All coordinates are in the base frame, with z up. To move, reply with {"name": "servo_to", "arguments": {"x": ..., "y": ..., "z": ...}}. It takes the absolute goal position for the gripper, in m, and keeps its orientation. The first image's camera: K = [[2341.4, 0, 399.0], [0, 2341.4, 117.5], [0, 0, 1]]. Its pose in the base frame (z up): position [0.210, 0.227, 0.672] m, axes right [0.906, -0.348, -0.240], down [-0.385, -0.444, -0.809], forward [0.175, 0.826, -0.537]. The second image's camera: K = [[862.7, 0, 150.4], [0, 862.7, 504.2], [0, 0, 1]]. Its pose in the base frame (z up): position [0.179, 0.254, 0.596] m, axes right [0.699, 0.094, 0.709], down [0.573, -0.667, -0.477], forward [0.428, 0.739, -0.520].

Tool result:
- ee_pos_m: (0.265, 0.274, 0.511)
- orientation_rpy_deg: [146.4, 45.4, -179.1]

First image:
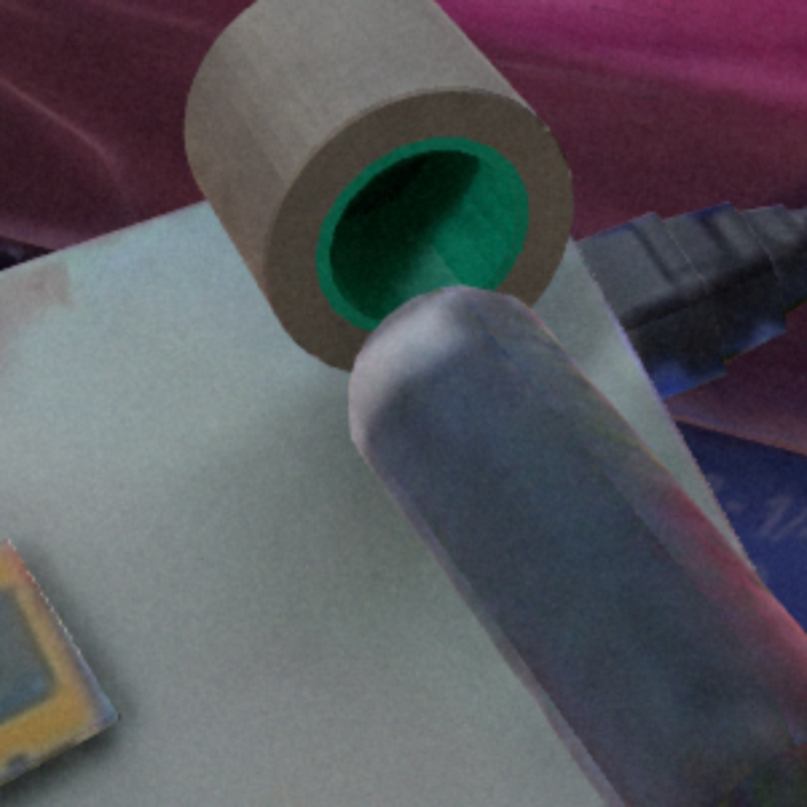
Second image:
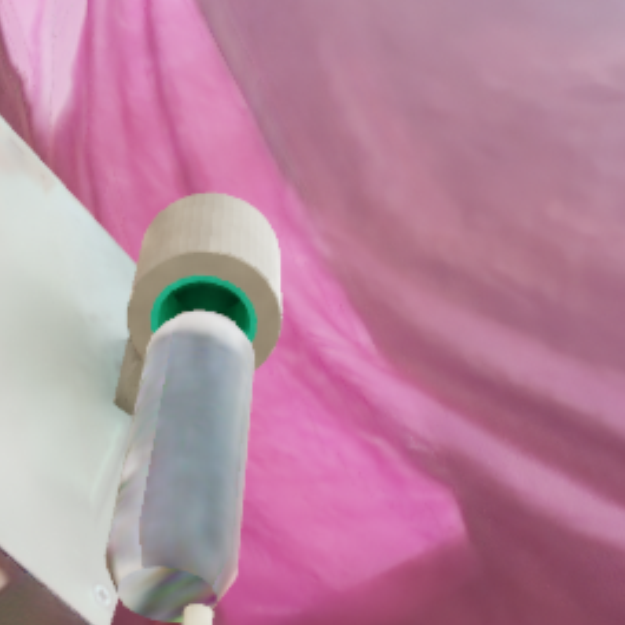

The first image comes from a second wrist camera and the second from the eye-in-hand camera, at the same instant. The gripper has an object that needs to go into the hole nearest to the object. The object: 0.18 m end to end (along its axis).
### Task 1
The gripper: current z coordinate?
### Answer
0.511

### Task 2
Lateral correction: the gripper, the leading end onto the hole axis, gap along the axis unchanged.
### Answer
{"name": "servo_to", "arguments": {"x": 0.275, "y": 0.274, "z": 0.500}}

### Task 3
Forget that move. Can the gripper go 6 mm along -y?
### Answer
{"name": "servo_to", "arguments": {"x": 0.265, "y": 0.268, "z": 0.511}}

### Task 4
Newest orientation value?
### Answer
[146.4, 45.4, -179.1]
